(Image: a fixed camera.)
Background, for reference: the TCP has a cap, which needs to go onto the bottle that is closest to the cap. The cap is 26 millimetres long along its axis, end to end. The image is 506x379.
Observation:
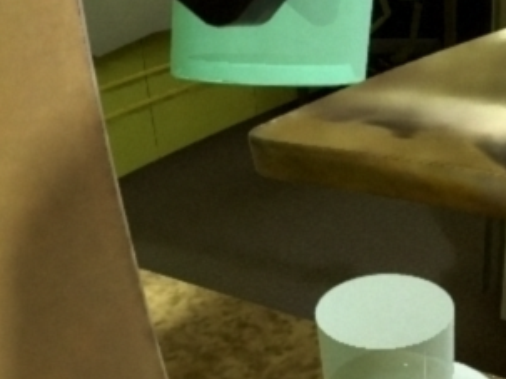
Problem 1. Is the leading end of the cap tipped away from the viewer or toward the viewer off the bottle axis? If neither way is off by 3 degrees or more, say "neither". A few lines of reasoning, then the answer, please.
If it were straight, the cap would be seen about 79° from end-on
It's seen about 85° from end-on
Its upper end leans 85 - 79 = 6° away from the viewer, so its leading end points toward the viewer
Answer: Toward
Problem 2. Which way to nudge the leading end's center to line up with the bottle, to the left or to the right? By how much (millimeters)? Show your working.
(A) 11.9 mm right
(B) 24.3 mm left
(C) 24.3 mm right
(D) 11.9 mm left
Leading end at x=267, y=75, bottle at x=384, y=308
Gap along the axis ≈ 29.0 mm
Pushed straight on, it lands at x=291, y=291
Its miss has a component of 91.9 px to the left
Scale that way ≈ 7.72 px/mm
Offset = 91.9 / 7.72 = 11.9 mm
Answer: A
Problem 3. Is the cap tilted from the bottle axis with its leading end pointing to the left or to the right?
Left
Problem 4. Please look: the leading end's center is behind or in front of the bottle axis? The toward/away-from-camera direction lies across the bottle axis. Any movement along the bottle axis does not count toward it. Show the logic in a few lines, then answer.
Leading end at x=267, y=75, bottle at x=384, y=308
Gap along the axis ≈ 29.0 mm
Pushed straight on, it lands at x=291, y=291
Its miss has a component of 25.3 px away from the viewer
Scale that way ≈ 4.0 px/mm
Offset = 25.3 / 4.0 = 6.3 mm
Answer: Behind
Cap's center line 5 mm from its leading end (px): x=270, y=33
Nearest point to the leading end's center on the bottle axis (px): x=375, y=78
